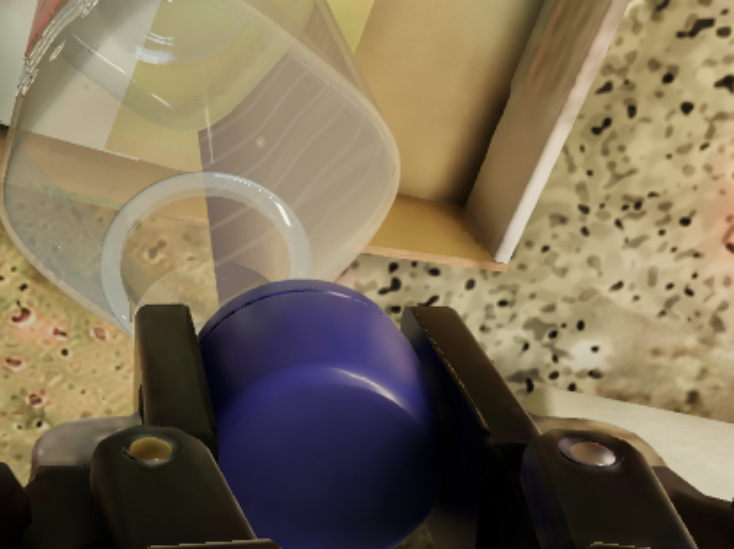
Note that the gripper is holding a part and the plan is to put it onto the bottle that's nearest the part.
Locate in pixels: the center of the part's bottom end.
[295, 373]

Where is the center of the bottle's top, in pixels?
[211, 332]

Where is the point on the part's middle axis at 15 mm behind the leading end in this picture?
[313, 442]

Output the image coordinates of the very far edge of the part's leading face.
[309, 466]

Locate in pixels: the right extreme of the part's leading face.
[407, 356]

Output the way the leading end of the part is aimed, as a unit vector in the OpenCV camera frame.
[0.02, -0.35, 0.94]

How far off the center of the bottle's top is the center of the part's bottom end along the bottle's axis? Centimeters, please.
1.5 cm

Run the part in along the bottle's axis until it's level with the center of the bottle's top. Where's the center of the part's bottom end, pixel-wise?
[282, 314]

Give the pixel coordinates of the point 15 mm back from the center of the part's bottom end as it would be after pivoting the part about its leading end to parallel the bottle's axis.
[310, 444]

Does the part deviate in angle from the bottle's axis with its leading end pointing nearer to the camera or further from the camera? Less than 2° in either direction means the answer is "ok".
ok

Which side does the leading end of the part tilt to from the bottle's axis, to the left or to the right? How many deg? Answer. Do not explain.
2° left

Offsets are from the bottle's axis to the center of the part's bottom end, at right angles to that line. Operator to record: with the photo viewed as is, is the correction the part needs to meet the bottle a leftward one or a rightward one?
Leftward

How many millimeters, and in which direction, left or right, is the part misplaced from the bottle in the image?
10 mm, right

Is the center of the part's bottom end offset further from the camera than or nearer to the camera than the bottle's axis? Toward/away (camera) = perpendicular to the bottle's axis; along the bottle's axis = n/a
nearer
